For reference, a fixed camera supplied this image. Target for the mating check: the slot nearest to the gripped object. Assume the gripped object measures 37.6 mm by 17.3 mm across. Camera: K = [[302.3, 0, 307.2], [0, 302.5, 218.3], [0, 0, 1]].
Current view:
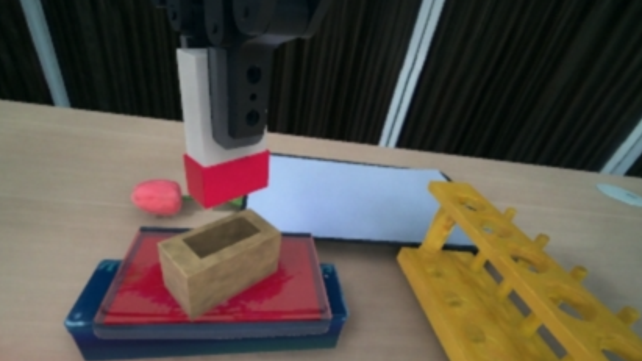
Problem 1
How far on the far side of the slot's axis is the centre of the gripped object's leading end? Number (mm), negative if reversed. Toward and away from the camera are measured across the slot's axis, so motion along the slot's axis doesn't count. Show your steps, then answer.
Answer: Lower end at (230, 190), slot at (223, 235)
Gap along the axis ≈ 28.5 mm
Pushed straight in, it lands at (230, 232)
Its miss has a component of 2.3 px away from the camera
Scale that way ≈ 1.1 px/mm
Offset = 2.3 / 1.1 = 2.1 mm
Answer: 2.1
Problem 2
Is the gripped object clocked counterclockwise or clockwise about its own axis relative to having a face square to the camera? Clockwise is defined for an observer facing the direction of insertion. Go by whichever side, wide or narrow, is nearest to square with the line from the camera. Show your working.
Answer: Across its lower end, its midline runs from (196, 201) to (258, 180)
Square to the camera, that would run from (191, 190) to (266, 189)
So it's rolled about 33° counterclockwise
Answer: Counterclockwise
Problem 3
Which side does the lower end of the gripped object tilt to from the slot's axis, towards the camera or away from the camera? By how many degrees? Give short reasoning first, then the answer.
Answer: If it were straight, the gripped object would be seen about 59° from end-on
It's seen about 58° from end-on
Its rear end leans 59 - 58 = 1° towards the camera, so its lower end points away from the camera
Answer: 1° away
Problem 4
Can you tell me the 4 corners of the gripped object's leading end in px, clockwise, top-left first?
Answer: (187, 193), (249, 174), (268, 187), (206, 210)
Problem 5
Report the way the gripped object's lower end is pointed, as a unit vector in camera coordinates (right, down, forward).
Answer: [-0.12, 0.80, 0.59]
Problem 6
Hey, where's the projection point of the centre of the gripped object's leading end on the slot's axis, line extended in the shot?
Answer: (222, 192)
